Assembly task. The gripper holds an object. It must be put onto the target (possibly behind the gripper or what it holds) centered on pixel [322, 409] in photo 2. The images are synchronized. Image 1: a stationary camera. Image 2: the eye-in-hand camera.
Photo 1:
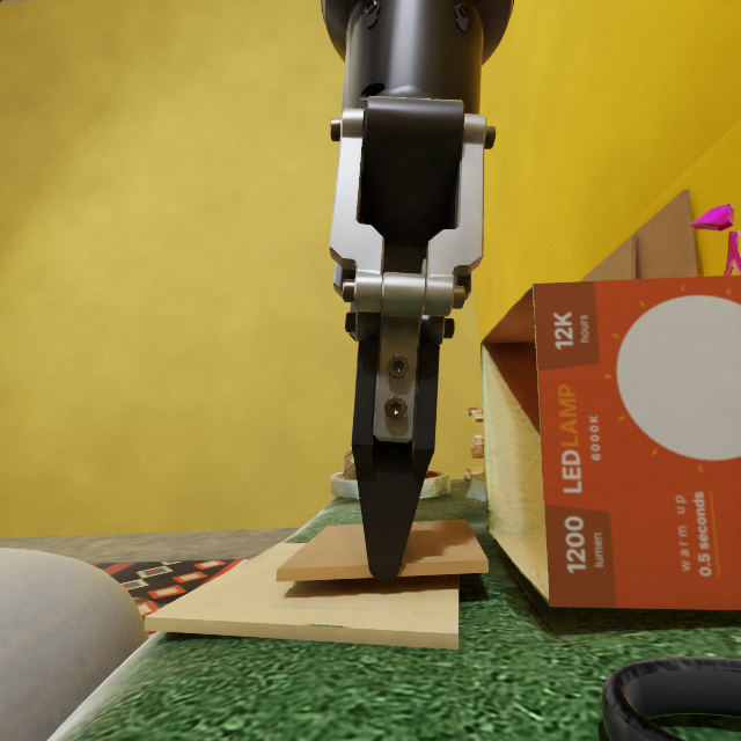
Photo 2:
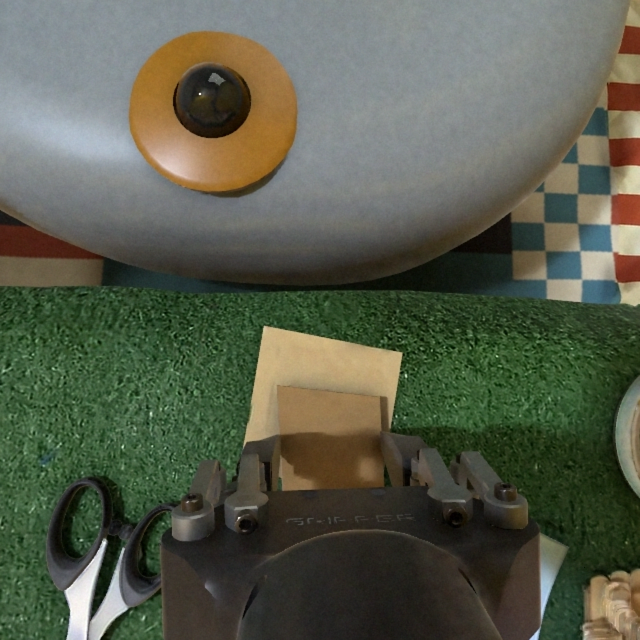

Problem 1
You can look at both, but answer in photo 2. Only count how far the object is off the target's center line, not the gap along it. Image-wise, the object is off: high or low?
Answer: Low

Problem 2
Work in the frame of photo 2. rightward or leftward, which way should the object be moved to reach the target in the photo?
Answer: leftward
